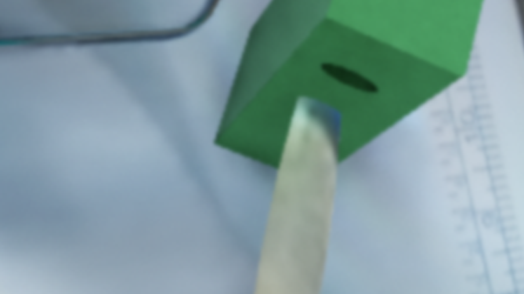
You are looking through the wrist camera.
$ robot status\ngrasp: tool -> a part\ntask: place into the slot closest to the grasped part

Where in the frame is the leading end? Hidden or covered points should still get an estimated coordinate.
(320, 107)
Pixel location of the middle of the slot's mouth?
(349, 78)
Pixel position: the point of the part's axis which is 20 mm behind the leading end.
(304, 193)
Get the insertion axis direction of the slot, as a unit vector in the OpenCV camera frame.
[0.26, -0.91, 0.31]
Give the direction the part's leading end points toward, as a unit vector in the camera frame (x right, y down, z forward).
[0.15, -0.85, 0.50]
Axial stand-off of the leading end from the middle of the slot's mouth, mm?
10 mm
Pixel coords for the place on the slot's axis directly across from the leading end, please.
(337, 121)
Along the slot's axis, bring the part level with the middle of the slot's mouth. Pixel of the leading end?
(332, 63)
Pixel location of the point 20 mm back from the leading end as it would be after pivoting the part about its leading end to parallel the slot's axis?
(293, 199)
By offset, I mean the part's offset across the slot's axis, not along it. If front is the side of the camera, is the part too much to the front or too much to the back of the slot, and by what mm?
Too much to the front, 4 mm.
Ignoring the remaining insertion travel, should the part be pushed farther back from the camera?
Yes.
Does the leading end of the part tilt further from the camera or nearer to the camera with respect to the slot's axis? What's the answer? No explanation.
Further
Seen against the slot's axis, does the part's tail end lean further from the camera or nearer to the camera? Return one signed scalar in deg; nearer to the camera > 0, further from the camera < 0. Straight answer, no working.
12.0
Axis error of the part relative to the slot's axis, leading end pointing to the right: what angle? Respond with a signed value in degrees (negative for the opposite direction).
-5.1
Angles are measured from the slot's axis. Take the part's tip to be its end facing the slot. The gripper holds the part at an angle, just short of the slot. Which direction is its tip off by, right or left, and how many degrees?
Left, 5.1 degrees
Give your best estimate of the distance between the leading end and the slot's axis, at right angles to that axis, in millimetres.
6
